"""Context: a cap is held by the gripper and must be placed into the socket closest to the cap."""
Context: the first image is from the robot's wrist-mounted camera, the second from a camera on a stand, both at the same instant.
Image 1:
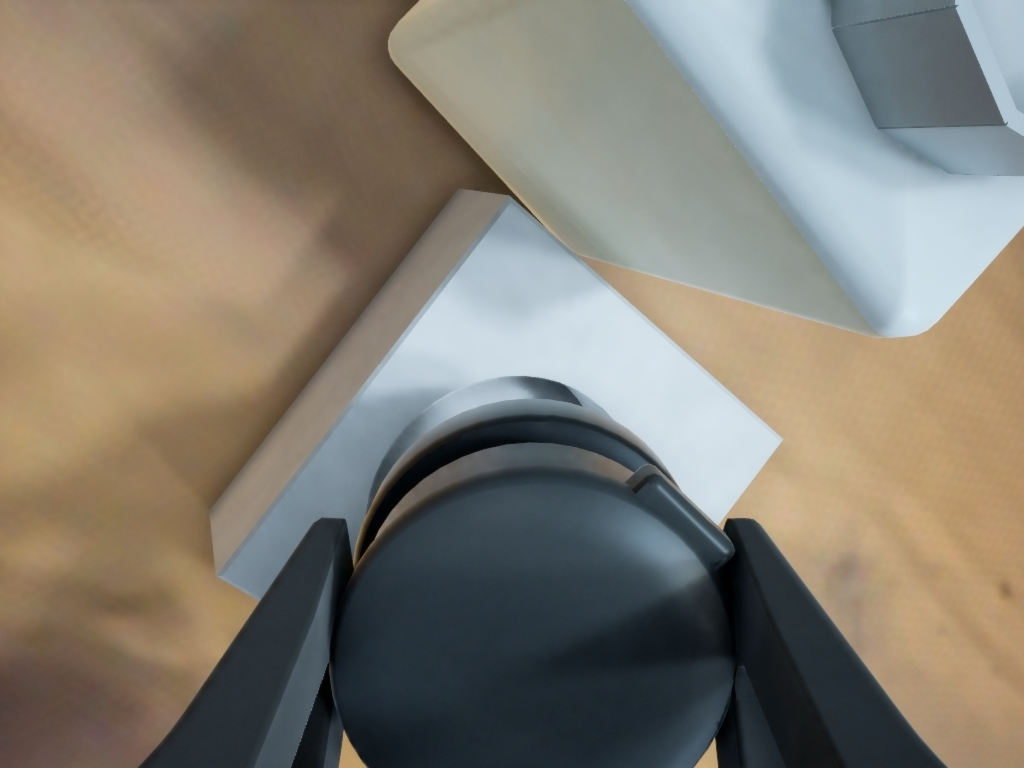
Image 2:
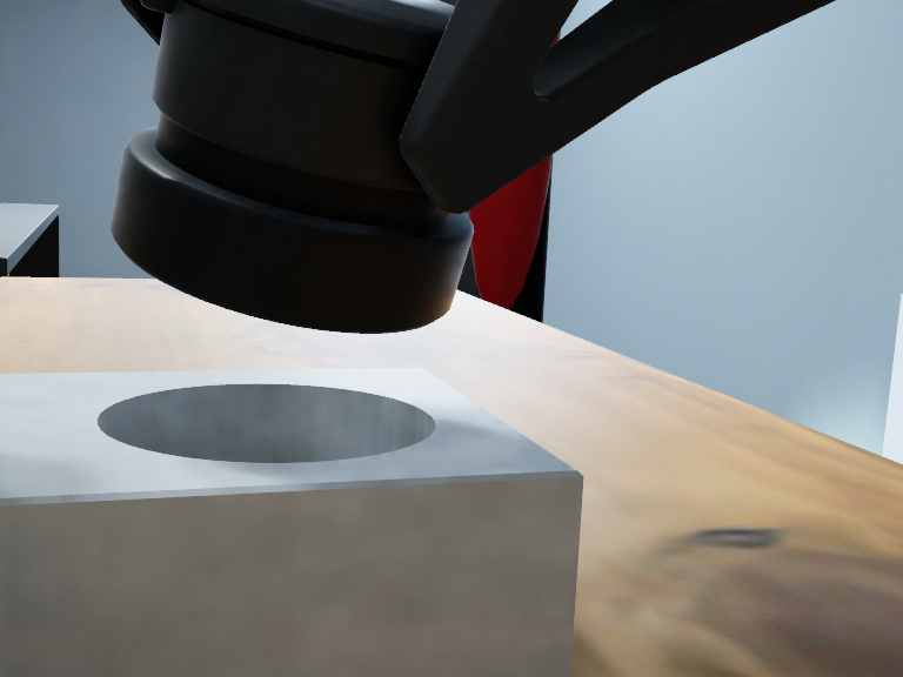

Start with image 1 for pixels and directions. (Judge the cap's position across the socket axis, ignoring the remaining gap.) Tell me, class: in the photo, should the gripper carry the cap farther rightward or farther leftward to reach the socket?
It should carry it farther rightward.
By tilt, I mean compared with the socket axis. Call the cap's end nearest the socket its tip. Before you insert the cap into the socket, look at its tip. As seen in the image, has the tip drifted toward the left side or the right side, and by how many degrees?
The right side, 16.5 degrees
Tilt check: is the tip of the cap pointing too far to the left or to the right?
right
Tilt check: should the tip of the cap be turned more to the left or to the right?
left
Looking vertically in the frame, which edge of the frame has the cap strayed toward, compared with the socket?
The top edge
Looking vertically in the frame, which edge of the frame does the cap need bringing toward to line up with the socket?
The bottom edge
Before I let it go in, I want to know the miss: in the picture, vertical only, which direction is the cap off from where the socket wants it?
Up
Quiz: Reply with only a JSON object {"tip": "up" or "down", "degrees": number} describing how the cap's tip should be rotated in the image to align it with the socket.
{"tip": "up", "degrees": 2.8}
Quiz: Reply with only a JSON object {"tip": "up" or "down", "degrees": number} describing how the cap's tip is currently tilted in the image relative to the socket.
{"tip": "down", "degrees": 2.8}
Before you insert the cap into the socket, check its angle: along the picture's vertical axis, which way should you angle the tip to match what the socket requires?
Up
